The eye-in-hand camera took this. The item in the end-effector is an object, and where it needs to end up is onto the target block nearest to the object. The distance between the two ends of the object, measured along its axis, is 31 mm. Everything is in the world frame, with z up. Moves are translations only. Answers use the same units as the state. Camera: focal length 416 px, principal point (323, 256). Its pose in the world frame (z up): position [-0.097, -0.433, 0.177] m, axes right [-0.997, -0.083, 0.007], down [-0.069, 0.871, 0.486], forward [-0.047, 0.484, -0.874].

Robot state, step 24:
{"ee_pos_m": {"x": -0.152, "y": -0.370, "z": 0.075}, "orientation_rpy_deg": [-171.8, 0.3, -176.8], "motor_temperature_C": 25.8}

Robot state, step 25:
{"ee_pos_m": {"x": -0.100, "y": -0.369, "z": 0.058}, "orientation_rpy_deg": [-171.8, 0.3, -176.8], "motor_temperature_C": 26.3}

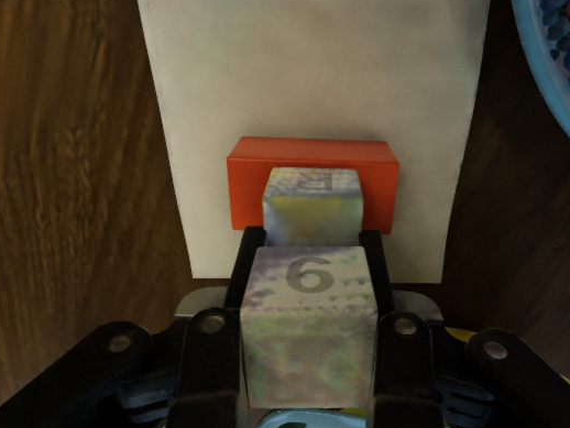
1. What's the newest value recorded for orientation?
[-171.8, 0.3, -176.8]
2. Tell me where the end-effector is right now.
{"x": -0.100, "y": -0.369, "z": 0.058}
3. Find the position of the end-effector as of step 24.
{"x": -0.152, "y": -0.370, "z": 0.075}
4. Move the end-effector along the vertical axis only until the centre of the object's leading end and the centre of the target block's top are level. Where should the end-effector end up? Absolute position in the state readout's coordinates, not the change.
{"x": -0.100, "y": -0.369, "z": 0.046}
